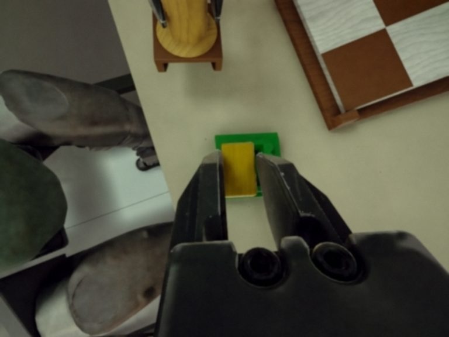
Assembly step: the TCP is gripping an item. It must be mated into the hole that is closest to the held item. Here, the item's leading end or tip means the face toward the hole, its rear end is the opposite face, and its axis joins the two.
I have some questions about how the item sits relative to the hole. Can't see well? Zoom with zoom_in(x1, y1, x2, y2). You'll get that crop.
zoom_in(190, 120, 330, 260)
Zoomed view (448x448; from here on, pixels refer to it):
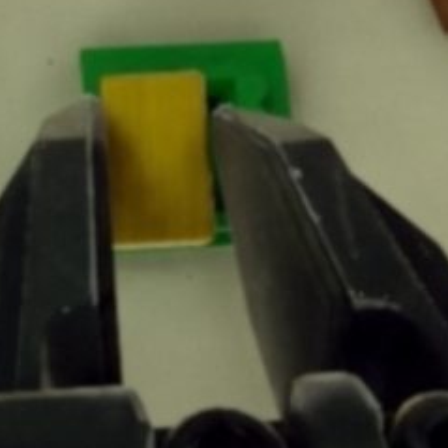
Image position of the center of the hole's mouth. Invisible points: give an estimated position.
(199, 145)
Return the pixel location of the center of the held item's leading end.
(151, 170)
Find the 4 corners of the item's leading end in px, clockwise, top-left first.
(100, 98), (193, 93), (204, 245), (108, 250)
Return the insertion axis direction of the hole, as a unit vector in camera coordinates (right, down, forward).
[-0.08, 0.16, 0.98]
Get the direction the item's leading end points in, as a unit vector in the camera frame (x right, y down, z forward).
[0.01, 0.17, 0.99]
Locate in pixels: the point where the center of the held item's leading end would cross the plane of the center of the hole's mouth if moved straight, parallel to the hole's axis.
(137, 184)
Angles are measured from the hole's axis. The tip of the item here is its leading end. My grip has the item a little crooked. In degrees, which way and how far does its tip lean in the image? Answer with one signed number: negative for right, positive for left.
-5°
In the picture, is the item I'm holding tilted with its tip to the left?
No
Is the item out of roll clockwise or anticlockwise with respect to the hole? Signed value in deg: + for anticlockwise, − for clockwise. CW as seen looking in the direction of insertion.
-1
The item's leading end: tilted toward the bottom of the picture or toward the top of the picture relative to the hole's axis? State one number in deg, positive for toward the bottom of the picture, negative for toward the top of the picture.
1
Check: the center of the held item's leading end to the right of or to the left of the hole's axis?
Left
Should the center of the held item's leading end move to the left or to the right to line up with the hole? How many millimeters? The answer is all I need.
12.7 mm right
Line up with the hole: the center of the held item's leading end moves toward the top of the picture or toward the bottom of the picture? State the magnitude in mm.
8.1 mm up
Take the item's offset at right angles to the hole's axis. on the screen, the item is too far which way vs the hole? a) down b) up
a
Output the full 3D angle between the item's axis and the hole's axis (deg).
5
